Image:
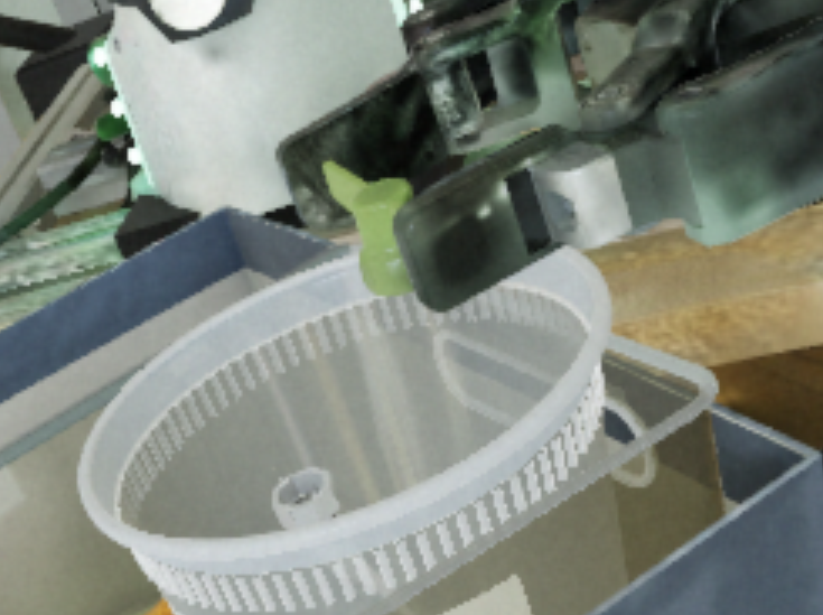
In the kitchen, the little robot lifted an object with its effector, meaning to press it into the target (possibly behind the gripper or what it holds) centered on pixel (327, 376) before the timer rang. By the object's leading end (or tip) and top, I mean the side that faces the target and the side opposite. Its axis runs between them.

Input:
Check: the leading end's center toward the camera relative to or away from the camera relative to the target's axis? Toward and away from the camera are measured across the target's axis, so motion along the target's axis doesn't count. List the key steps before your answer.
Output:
Leading end at (405, 281), target at (327, 376)
Gap along the axis ≈ 0.2 mm
Pushed straight in, it lands at (405, 281)
Its miss has a component of 58.8 px away from the camera
Scale that way ≈ 2.0 px/mm
Offset = 58.8 / 2.0 = 29.4 mm
So: Away
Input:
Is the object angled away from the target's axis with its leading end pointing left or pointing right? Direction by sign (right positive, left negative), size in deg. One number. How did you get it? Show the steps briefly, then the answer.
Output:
Leading end at (405, 281)
20 mm back along its center line: (381, 199)
If it were straight, that would be at (378, 199)
The difference has a component of 2.4 px right
At about 4.8 px/mm, that's 2.4 / 4.8 = 0.5 mm
Its top leans asin(0.5 / 20) = 1° that way, so its leading end points left
So: -1
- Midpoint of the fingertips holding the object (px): (319, 239)
